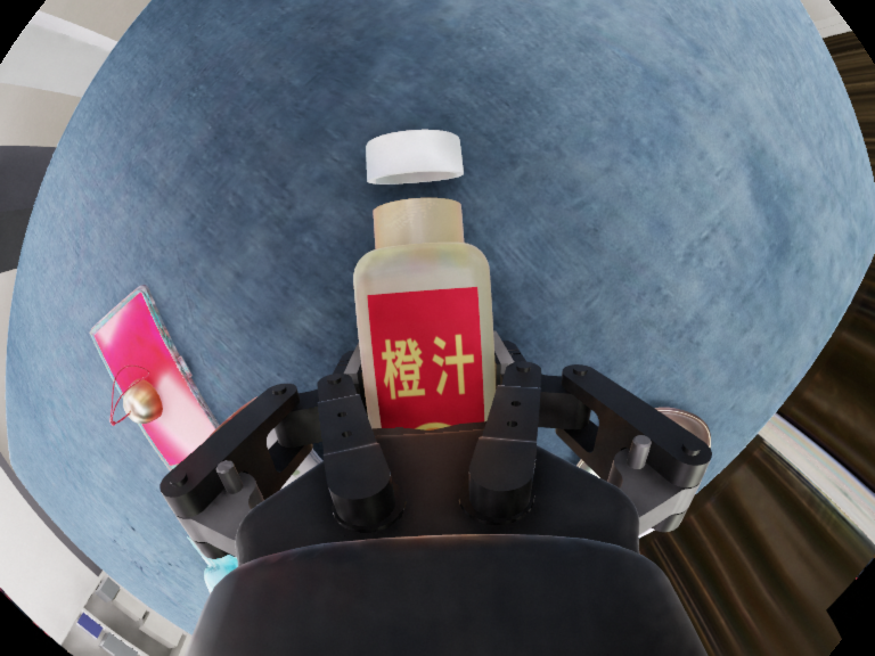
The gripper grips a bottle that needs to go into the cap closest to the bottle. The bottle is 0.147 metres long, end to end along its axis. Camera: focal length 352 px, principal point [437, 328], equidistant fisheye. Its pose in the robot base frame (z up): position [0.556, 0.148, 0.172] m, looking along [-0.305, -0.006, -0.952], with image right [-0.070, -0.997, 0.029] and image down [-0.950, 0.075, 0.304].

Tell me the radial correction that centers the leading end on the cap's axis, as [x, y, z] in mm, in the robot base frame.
[0.0, -0.1, -5.1]
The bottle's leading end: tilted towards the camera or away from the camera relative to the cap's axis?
away
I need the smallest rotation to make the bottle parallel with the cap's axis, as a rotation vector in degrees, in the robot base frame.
[0, -11, 0]
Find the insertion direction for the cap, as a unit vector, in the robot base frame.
[1.00, 0.00, 0.00]
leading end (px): [417, 209]
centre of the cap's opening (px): [415, 177]
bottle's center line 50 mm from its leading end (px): [426, 333]
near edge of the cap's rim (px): [415, 172]
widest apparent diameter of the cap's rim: 86 px
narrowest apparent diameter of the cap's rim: 10 px
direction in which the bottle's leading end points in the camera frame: [-0.07, -0.99, -0.12]
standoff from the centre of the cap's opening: 13.3 mm
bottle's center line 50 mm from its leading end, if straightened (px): [426, 328]
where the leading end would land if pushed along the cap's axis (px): [414, 176]
